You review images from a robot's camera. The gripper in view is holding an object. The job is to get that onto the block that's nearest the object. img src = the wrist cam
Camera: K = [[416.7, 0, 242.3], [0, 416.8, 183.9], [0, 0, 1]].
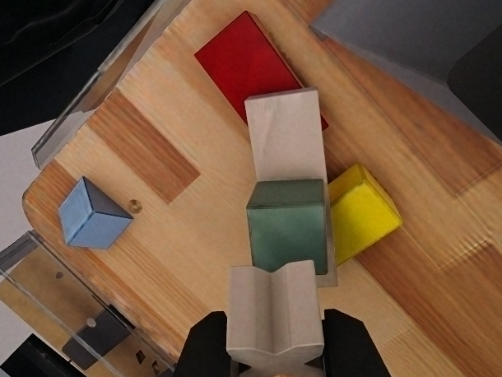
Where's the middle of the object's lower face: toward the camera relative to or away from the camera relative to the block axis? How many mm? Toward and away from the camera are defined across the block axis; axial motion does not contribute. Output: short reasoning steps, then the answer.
Leading end at (274, 284), block at (287, 241)
Gap along the axis ≈ 29.0 mm
Pushed straight on, it lands at (281, 241)
Its miss has a component of 0.7 px away from the camera
Scale that way ≈ 2.41 px/mm
Offset = 0.7 / 2.41 = 0.3 mm
So: Away, 0.3 mm
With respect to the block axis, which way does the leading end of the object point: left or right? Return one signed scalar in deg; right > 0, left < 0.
-10
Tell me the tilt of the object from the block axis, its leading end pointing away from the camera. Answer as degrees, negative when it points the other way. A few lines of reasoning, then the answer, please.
If it were straight, the object would be seen about 33° from end-on
It's seen about 60° from end-on
Its tail end leans 60 - 33 = 27° away from the camera, so its leading end points toward the camera
So: -27
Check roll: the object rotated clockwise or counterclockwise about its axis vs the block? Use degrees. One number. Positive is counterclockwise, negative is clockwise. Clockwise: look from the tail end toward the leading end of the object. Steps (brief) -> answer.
Across its leading end, its midline runs from (235, 287) to (314, 281)
Matched to the block, that would run from (235, 286) to (314, 281)
So it's rolled about 0°
So: 0
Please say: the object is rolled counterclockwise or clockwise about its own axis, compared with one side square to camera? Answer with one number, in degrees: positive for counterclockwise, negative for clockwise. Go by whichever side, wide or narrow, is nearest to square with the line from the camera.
4
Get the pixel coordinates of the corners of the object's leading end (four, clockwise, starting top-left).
(228, 265), (313, 258), (315, 301), (241, 306)
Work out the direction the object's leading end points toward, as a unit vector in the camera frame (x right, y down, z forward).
[0.01, -0.72, 0.69]
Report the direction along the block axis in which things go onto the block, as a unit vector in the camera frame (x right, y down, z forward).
[0.16, -0.33, 0.93]
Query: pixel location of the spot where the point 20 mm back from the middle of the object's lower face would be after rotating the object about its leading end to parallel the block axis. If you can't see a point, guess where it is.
(267, 326)
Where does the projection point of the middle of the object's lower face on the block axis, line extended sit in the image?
(281, 284)
